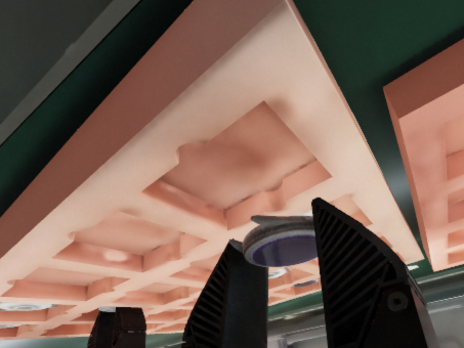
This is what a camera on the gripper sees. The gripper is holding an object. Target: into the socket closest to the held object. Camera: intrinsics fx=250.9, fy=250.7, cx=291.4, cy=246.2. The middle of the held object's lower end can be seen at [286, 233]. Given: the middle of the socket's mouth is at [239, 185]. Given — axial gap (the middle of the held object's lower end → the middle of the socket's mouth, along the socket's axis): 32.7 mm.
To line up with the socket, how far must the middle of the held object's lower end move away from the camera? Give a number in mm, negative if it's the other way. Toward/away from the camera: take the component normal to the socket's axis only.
2.7
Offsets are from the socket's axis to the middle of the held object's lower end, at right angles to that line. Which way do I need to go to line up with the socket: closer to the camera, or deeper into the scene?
Deeper into the scene.
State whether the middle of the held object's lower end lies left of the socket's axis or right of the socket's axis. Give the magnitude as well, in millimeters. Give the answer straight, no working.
Right, 19.6 mm
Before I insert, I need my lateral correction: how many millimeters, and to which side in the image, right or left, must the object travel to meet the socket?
19.6 mm, left
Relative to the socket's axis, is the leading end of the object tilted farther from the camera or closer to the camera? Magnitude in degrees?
0 deg
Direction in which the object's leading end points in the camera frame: [-0.17, -0.91, 0.39]
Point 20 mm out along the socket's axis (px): [243, 218]
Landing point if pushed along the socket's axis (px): [276, 177]
